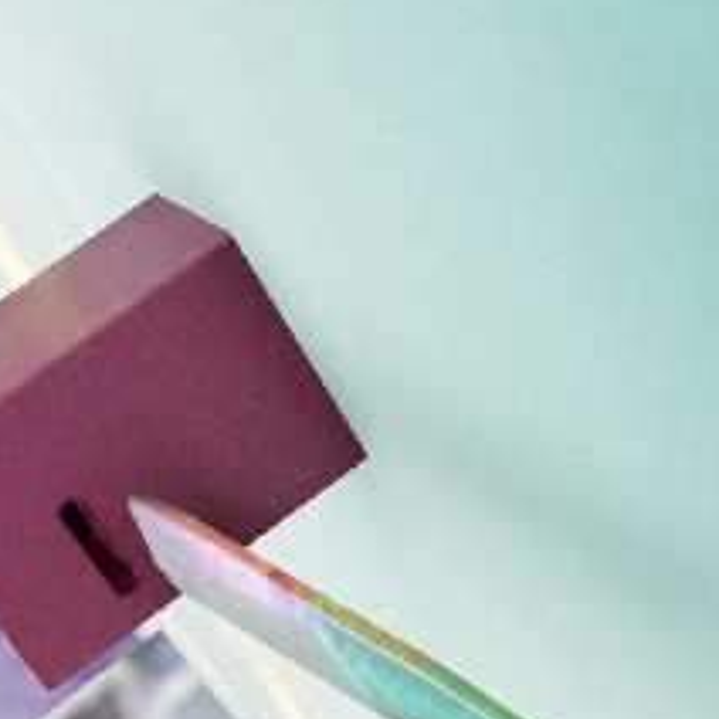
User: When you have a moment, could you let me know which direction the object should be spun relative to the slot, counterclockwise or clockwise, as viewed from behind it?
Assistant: Counterclockwise

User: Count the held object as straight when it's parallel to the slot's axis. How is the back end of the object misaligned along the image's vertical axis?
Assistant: Tilted up

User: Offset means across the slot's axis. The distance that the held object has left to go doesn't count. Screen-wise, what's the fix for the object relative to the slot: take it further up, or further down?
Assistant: Take it further down on the screen.

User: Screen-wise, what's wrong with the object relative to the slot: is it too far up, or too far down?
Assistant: It's too far up on the screen.

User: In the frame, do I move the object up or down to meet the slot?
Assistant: down

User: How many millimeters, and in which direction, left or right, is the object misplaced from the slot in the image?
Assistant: 5 mm, right

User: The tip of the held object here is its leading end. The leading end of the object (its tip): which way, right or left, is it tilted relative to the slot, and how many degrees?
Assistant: Left, 3°

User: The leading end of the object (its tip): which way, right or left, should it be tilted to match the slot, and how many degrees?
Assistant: Right, 3°
